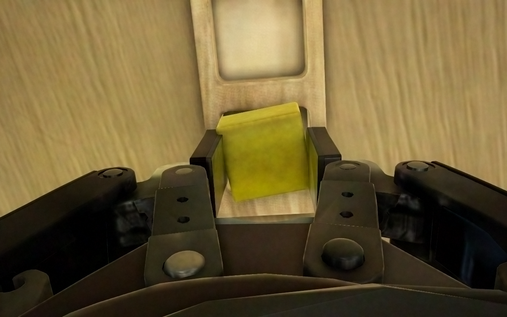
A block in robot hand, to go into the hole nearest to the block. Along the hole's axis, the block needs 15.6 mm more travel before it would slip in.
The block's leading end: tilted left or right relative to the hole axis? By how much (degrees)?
0 degrees

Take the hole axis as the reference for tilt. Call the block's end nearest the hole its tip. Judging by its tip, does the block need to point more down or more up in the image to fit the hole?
down

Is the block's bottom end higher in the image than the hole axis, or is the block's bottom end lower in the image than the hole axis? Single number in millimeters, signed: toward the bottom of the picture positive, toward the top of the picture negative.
-7

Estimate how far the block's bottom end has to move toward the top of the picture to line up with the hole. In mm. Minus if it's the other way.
-7

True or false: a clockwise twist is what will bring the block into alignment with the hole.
True

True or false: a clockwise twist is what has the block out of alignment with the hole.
False

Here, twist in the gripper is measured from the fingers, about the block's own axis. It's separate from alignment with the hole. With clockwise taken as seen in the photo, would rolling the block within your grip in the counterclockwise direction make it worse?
Yes

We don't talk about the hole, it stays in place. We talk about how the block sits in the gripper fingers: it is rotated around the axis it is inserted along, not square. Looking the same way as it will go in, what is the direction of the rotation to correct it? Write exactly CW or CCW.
CW

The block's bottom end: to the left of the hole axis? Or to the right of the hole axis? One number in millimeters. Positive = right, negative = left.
-1

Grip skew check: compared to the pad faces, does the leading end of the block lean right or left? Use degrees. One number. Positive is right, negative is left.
0
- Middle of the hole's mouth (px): (267, 151)
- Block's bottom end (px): (265, 144)
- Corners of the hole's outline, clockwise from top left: (219, 111), (310, 105), (313, 189), (227, 193)
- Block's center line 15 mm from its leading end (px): (265, 157)
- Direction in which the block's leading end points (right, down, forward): [0.03, -0.35, 0.94]
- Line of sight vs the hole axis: 16 degrees
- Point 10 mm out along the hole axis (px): (267, 157)
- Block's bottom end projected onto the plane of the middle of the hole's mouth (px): (266, 135)
